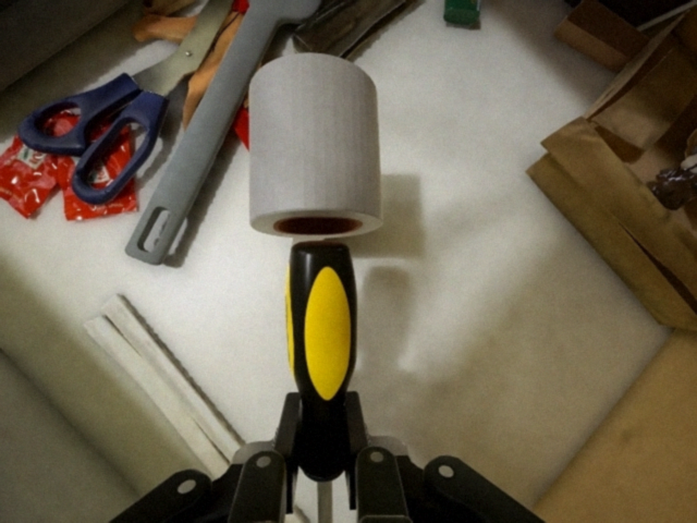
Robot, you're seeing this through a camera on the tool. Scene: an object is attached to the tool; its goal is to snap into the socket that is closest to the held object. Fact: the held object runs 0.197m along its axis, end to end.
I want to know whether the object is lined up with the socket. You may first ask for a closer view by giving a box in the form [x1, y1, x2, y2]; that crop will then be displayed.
[120, 103, 540, 523]
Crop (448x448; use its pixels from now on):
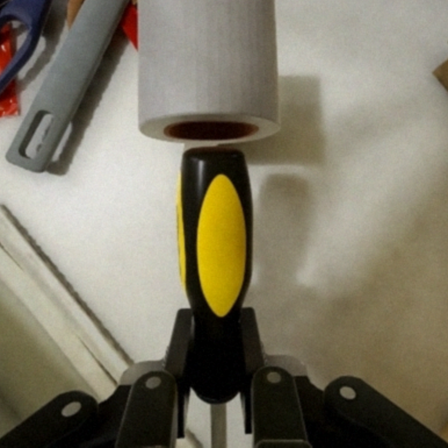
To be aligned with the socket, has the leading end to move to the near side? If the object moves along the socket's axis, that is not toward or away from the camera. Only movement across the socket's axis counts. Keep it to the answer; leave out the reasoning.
No
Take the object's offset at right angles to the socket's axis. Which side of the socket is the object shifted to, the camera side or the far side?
The camera side, 8.1 mm.
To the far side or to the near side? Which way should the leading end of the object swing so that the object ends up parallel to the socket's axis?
Far side
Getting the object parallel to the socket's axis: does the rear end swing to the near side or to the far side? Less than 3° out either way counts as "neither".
Near side
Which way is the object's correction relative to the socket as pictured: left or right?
Left
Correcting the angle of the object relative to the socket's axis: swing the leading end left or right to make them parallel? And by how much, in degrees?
0.3° left
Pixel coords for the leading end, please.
(213, 146)
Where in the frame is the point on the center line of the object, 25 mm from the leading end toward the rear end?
(214, 215)
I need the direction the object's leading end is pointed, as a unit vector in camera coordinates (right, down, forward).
[0.00, -0.99, -0.17]
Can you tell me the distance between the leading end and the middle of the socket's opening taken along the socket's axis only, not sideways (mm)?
7.0
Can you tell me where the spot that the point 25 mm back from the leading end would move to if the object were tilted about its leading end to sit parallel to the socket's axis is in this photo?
(215, 218)
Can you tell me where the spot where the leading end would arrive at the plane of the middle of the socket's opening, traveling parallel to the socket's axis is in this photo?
(212, 127)
